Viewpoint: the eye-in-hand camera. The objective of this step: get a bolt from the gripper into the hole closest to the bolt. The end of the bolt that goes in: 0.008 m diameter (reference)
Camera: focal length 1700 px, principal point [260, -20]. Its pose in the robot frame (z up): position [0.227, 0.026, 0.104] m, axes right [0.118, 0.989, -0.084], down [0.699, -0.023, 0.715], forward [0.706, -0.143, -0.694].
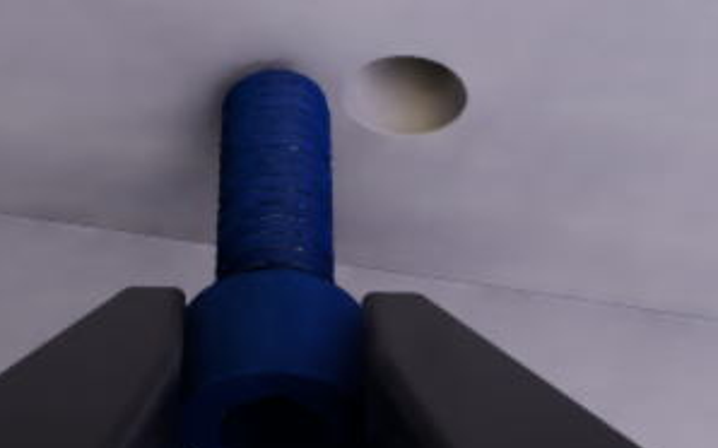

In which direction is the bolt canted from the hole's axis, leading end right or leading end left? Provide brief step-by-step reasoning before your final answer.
Leading end at [276, 108]
20 mm back along its center line: [274, 324]
If it were straight, that would be at [253, 339]
The difference has a component of 21.0 px right
At about 15.13 px/mm, that's 21.0 / 15.13 = 1.4 mm
Its rear end leans asin(1.4 / 20) = 4° that way, so its leading end points left
Answer: Left

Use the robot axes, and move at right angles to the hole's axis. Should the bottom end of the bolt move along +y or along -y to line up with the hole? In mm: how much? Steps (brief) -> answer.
Move right ≈ 9.5 mm, along [0.13, 0.99, 0.00]
Move to the far side ≈ 0.0 mm, along [0.99, -0.13, 0.00]
y: 9.5 × 0.99 + 0.0 × -0.13 = 9.4 mm
Answer: 9.4 mm +y

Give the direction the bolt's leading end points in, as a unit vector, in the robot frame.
[0.08, -0.08, -0.99]

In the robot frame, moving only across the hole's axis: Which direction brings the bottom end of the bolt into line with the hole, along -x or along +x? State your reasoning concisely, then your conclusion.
Move right ≈ 9.5 mm, along [0.13, 0.99, 0.00]
Move to the far side ≈ 0.0 mm, along [0.99, -0.13, 0.00]
x: 9.5 × 0.13 + 0.0 × 0.99 = 1.2 mm
Answer: +x

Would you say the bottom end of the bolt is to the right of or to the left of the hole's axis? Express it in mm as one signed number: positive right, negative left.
-9.5

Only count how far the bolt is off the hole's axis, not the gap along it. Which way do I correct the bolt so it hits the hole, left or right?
right

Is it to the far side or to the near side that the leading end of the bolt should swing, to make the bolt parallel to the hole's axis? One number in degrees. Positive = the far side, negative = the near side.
-5

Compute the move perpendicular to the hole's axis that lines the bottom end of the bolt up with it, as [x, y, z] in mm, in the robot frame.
[1.2, 9.5, 0.0]
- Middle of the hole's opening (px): [405, 97]
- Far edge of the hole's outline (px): [400, 135]
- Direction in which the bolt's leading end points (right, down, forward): [0.01, -0.65, 0.76]
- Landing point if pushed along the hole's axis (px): [278, 88]
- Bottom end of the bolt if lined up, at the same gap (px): [404, 117]
